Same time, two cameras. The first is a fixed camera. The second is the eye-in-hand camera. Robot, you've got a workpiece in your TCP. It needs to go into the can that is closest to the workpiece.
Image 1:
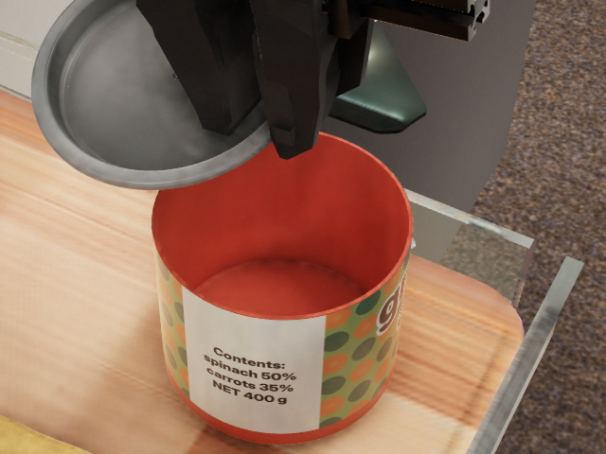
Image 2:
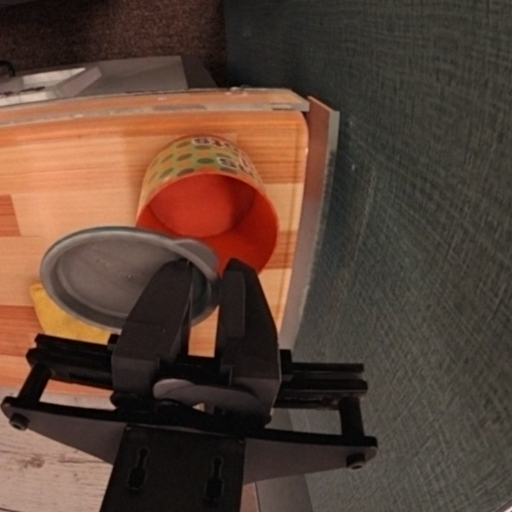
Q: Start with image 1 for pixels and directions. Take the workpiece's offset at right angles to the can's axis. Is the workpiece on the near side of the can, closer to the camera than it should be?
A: No

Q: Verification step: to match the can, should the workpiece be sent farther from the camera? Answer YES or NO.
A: NO

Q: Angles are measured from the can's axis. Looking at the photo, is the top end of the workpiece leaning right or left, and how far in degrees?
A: Left, 11°

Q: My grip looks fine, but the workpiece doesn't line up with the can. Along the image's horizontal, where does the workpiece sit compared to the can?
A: To the left of it.

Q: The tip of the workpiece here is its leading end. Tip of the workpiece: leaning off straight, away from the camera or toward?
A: Away

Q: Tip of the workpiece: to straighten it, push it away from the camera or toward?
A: Toward

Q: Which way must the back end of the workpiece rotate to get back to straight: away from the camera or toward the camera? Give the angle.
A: Away from the camera, 12°
